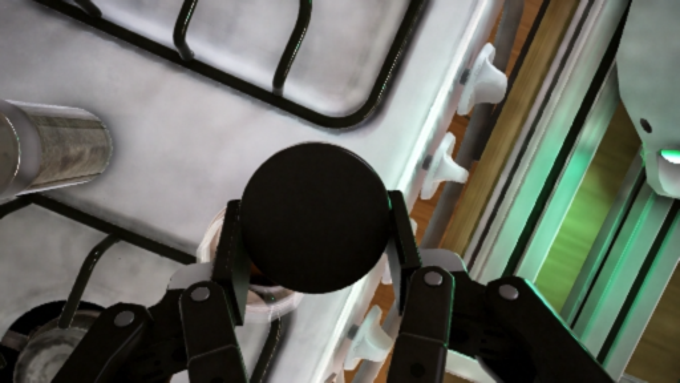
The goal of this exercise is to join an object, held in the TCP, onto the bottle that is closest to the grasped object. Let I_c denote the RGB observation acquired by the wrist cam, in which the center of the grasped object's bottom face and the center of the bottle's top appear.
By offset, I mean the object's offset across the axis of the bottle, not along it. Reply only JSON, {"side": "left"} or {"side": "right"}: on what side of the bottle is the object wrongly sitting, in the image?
{"side": "right"}
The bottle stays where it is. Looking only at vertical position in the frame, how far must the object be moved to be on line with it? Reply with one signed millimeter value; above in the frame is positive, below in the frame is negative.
-22.0 mm
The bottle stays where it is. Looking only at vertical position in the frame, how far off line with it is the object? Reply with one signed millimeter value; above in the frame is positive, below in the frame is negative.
+22.0 mm
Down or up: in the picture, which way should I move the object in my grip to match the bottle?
down
